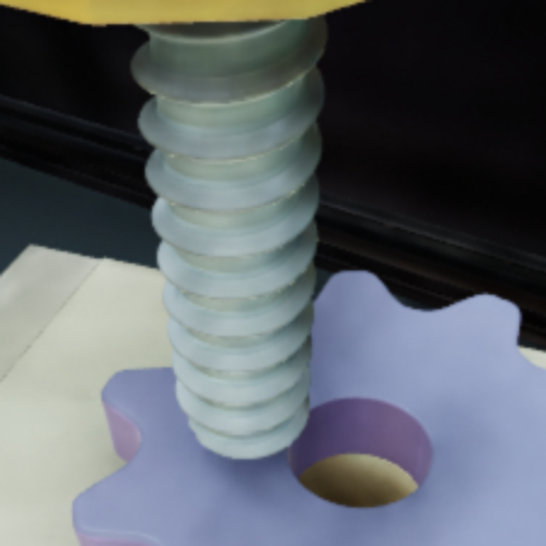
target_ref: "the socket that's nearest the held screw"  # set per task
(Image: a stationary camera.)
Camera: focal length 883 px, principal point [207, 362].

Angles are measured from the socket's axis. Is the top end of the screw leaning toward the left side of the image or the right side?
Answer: Right side
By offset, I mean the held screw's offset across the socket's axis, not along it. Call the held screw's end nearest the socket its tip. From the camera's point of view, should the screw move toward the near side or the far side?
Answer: Toward the near side.
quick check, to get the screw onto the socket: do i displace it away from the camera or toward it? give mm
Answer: toward the camera, 0.8 mm
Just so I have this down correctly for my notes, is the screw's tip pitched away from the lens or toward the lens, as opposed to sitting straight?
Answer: Away
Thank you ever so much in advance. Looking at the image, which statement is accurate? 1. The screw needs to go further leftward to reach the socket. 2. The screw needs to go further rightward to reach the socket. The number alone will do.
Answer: 2
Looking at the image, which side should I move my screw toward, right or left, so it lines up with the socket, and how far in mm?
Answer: Right, 10.0 mm
